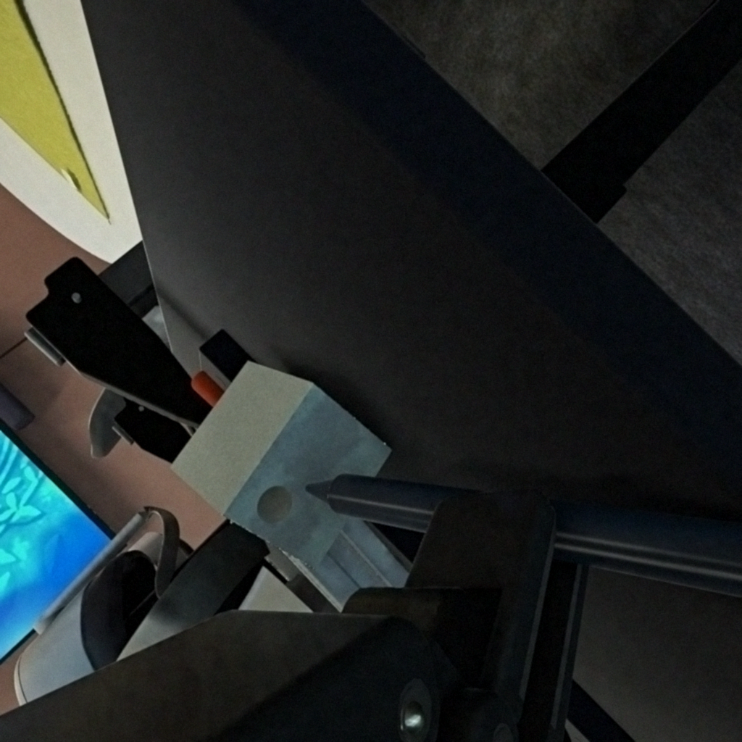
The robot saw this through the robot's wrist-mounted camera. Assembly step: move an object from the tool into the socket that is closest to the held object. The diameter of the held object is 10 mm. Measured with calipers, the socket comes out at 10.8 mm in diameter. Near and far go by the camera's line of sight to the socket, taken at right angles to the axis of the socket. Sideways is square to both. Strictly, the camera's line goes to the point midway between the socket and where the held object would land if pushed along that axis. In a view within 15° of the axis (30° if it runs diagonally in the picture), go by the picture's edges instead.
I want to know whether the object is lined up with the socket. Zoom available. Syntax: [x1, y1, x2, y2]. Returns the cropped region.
[230, 400, 430, 600]
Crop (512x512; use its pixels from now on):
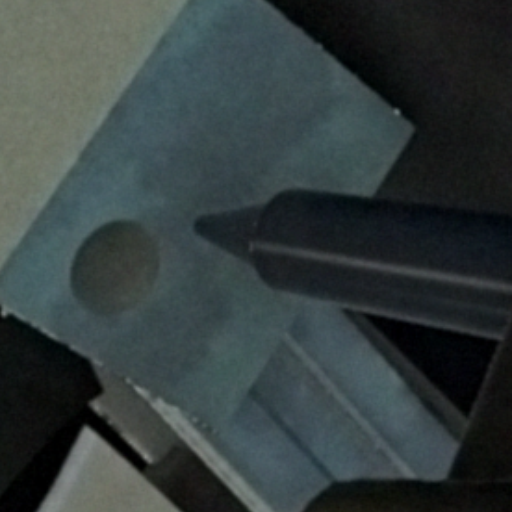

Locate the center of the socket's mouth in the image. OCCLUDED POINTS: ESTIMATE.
x=115, y=267

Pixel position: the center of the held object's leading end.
x=199, y=225

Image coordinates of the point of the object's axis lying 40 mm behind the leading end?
x=494, y=274

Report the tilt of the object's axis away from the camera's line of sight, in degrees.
38 deg

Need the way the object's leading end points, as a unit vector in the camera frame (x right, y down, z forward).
[-0.69, 0.04, 0.73]

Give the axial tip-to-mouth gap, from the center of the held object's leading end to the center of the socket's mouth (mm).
14.7 mm

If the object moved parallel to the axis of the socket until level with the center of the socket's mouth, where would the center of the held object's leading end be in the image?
x=132, y=183

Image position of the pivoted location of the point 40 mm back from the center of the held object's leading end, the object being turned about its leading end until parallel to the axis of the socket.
x=445, y=379
